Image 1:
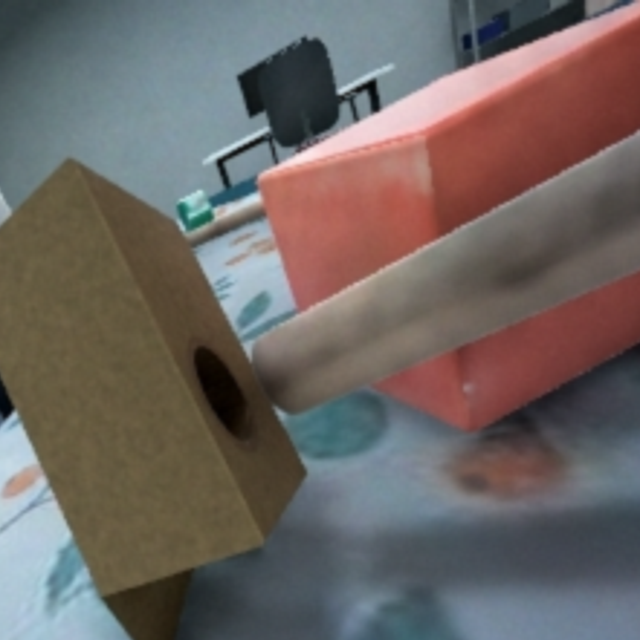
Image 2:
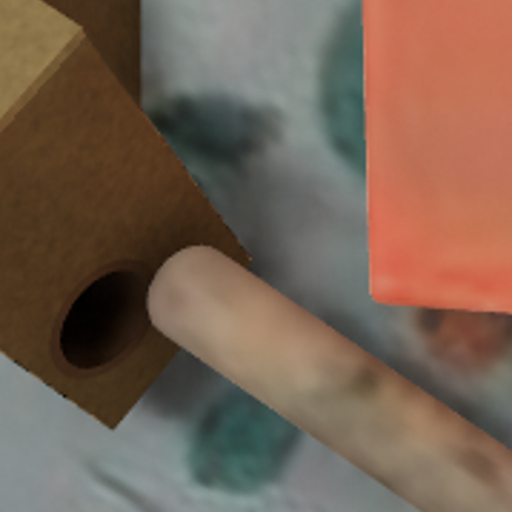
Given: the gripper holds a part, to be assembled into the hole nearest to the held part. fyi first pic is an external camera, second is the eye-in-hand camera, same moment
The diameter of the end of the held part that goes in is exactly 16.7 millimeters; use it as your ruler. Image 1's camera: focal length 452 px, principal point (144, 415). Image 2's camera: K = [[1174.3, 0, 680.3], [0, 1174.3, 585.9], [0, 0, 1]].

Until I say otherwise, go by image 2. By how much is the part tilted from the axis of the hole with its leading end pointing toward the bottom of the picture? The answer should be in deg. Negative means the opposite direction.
0

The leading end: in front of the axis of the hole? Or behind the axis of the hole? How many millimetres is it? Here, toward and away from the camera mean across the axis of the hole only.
Behind, 2.1 mm

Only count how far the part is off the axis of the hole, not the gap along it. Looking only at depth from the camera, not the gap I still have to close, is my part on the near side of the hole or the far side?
It's on the far side.
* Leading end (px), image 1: (261, 383)
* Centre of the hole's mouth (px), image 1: (225, 393)
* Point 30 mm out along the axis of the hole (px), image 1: (404, 299)
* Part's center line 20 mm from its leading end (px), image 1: (365, 333)
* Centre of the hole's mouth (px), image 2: (106, 320)
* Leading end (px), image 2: (170, 277)
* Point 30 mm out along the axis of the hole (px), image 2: (249, 417)
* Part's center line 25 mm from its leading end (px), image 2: (289, 359)
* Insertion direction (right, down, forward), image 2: [-0.83, -0.55, 0.10]
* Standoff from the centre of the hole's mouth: 3.4 mm
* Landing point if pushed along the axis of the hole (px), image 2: (154, 267)
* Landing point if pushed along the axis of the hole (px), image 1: (245, 391)
